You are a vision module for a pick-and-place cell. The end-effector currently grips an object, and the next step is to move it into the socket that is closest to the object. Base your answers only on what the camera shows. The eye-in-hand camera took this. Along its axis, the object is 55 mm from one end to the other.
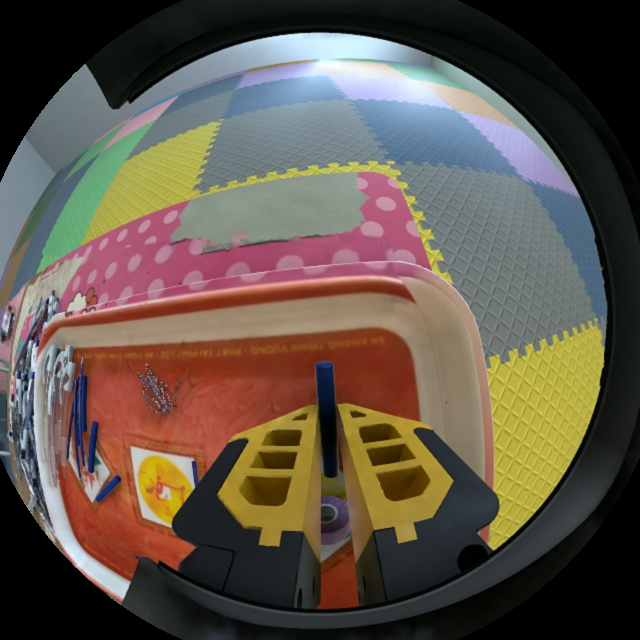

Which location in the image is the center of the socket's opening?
[325, 513]

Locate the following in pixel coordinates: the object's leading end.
[331, 473]

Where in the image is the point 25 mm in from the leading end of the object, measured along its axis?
[328, 431]

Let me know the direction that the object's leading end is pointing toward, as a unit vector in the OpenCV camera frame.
[0.06, 0.98, 0.17]

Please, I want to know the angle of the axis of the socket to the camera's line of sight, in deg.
32

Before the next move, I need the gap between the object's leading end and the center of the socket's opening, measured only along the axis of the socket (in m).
0.021

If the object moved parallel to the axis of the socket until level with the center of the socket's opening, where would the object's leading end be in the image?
[333, 498]

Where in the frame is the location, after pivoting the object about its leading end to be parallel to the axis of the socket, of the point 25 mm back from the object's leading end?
[326, 433]

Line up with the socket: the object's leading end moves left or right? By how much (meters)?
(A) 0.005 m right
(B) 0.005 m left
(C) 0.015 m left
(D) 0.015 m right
B

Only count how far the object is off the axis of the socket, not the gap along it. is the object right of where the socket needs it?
yes

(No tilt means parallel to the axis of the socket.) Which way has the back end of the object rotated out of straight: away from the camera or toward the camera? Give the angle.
Away from the camera, 3°

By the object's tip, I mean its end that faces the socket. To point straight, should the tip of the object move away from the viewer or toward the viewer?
away

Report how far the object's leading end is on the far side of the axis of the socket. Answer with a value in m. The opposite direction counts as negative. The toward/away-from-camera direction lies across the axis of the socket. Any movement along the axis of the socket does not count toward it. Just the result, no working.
+0.009

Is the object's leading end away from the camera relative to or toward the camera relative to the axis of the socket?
Away

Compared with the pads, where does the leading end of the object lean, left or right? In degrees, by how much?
0 degrees

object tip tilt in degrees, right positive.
-2
